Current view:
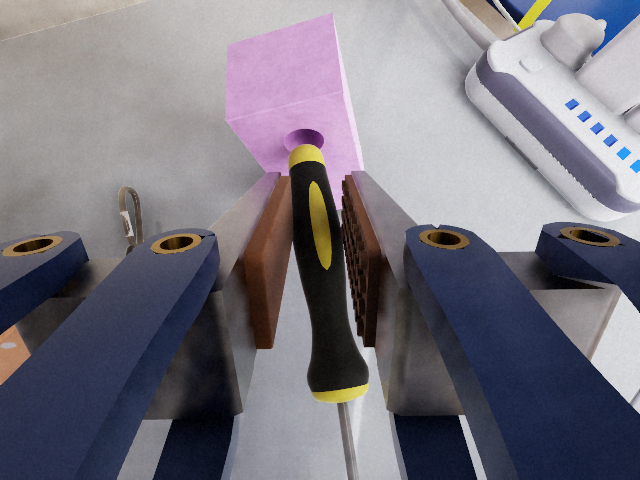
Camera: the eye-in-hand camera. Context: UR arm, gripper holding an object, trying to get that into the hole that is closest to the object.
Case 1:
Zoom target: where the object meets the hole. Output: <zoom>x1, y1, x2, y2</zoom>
<zoom>170, 70, 370, 270</zoom>
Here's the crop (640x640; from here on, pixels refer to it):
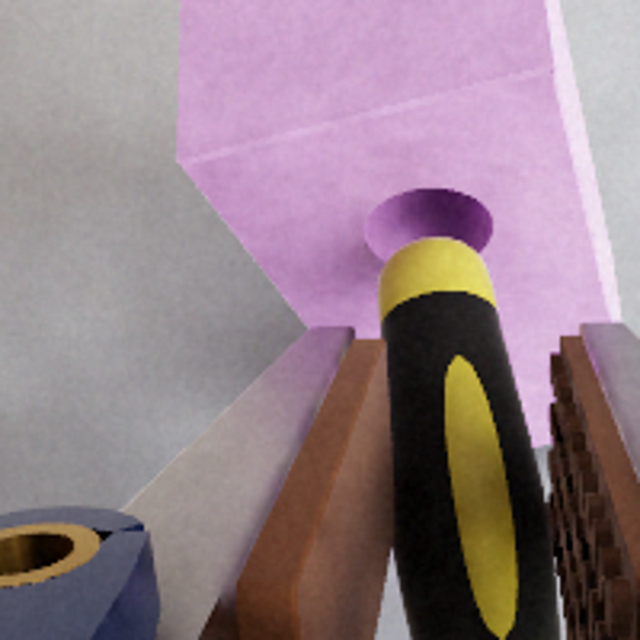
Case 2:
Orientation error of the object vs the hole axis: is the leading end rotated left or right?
Left
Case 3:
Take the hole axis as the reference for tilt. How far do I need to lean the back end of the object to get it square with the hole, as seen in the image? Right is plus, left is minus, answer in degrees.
-3°
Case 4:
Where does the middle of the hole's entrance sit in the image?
[429, 231]
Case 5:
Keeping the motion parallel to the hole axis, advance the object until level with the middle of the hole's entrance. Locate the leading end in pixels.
[427, 231]
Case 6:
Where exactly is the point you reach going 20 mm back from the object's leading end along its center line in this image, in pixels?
[452, 408]
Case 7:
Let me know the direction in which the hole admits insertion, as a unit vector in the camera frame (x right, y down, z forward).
[-0.08, -0.94, 0.34]
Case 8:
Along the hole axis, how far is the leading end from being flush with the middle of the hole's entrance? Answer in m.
0.0039 m
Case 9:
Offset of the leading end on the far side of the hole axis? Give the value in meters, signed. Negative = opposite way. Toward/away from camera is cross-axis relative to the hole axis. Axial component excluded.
-0.0001
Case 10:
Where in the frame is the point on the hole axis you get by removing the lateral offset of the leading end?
[431, 259]
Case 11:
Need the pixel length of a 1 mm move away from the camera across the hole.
5.3
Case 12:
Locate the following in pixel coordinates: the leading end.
[429, 258]
